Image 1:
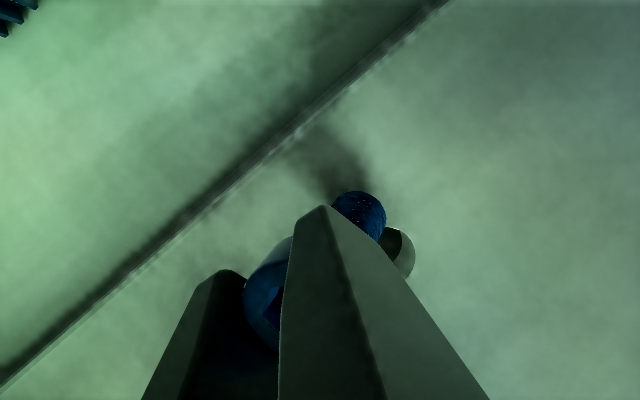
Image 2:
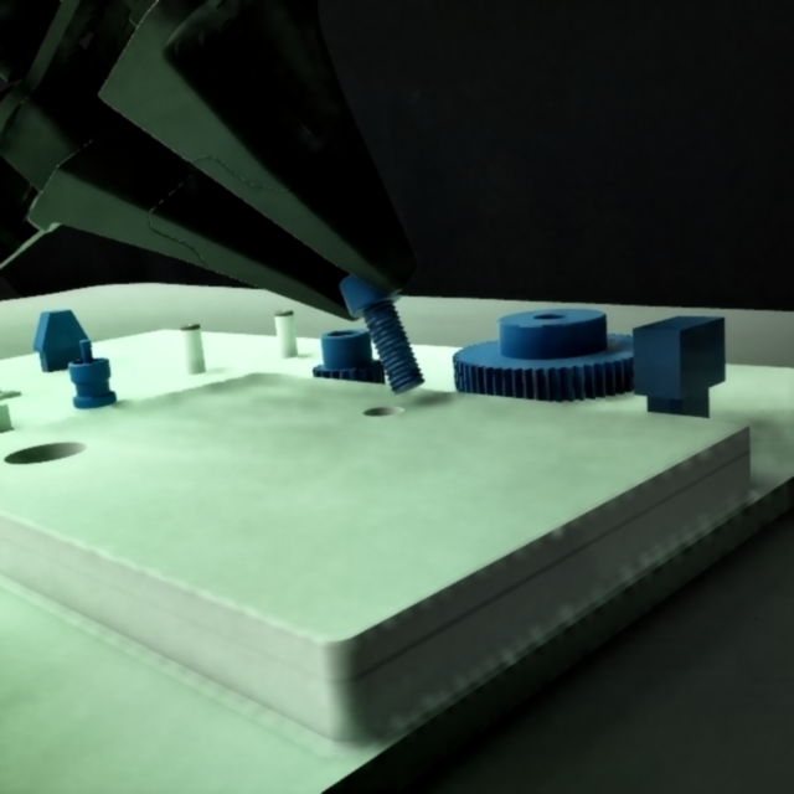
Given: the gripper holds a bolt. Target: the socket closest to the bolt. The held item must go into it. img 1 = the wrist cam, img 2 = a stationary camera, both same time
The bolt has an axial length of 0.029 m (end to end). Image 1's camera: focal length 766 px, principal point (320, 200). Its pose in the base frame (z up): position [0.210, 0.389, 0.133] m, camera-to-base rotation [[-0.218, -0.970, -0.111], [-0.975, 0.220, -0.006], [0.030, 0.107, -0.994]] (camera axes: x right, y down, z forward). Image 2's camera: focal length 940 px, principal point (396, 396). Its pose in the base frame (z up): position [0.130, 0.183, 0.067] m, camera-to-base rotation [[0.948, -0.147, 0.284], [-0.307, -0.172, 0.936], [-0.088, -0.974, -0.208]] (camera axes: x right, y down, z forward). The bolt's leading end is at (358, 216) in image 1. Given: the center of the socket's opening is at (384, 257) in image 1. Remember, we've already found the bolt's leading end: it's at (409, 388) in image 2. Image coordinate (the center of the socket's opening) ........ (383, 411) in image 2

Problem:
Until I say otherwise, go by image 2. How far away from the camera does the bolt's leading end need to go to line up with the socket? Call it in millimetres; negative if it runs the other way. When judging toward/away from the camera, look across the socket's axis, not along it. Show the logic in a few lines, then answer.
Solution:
Image 2: leading end at (409, 388), socket at (383, 411)
Image 1: leading end at (358, 216), socket at (384, 257)
Let g be the gap along the axis, d the offset away from image 2's camera, and s the offset to the right in image 2
s ≈ 6.3 mm
In image 2 it looks 4.6 mm out along the axis: 0.98 g + 0.22 d = 4.6
In image 1 it looks 0.0 mm across the axis (right is positive): -0.8 d + 0.6 s = 0.0
Solving: g = 3.6 mm, d = 4.7 mm
Answer: -4.7
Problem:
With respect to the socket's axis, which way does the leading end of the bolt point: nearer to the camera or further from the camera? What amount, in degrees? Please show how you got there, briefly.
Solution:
If it were straight, the bolt would be seen about 78° from end-on
It's seen about 96° from end-on
Its tail end leans 96 - 78 = 18° further from the camera, so its leading end points nearer to the camera
Answer: 18 deg nearer
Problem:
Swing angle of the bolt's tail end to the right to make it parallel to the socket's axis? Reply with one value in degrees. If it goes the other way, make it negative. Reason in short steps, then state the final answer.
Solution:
Leading end at (409, 388)
20 mm back along its center line: (377, 308)
If it were straight, that would be at (402, 301)
The difference has a component of 25.5 px to the left
At about 4.4 px/mm, that's 25.5 / 4.4 = 5.8 mm
Its tail end leans asin(5.8 / 20) = 17° that way, so its leading end points to the right
Answer: 17
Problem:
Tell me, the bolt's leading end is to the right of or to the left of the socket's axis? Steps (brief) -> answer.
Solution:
Leading end at (409, 388), socket at (383, 411)
Gap along the axis ≈ 3.7 mm
Pushed straight in, it lands at (411, 403)
Its miss has a component of 27.9 px to the right
Scale that way ≈ 4.41 px/mm
Offset = 27.9 / 4.41 = 6.3 mm
Answer: right
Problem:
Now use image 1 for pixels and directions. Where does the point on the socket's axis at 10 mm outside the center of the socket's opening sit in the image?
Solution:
(393, 270)
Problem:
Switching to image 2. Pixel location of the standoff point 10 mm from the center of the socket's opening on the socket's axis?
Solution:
(379, 367)
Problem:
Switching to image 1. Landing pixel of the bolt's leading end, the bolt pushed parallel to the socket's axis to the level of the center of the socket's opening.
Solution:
(356, 212)
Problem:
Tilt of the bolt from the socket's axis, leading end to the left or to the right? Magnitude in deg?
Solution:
19 deg right
